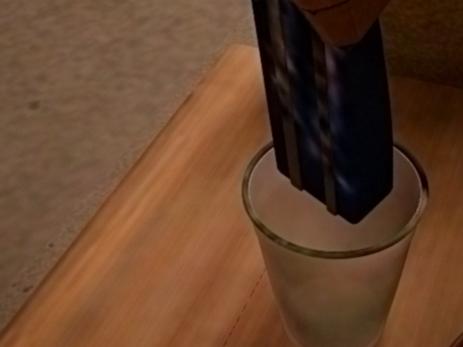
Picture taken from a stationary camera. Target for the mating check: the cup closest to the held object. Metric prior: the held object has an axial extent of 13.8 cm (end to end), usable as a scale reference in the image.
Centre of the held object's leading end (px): (333, 181)
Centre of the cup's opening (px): (334, 183)
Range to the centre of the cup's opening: 45.2 cm
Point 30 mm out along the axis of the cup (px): (334, 143)
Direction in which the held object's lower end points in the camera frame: [0.10, 0.68, 0.73]
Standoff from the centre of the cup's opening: 22 mm
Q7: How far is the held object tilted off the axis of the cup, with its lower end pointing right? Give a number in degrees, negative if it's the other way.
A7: 3
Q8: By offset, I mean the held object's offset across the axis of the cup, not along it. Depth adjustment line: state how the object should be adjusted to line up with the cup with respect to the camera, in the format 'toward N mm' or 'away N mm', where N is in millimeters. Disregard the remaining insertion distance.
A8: away 21 mm
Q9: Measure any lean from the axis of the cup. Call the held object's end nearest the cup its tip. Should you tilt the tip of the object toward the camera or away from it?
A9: toward
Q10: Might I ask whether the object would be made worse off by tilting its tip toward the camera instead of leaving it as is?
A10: No
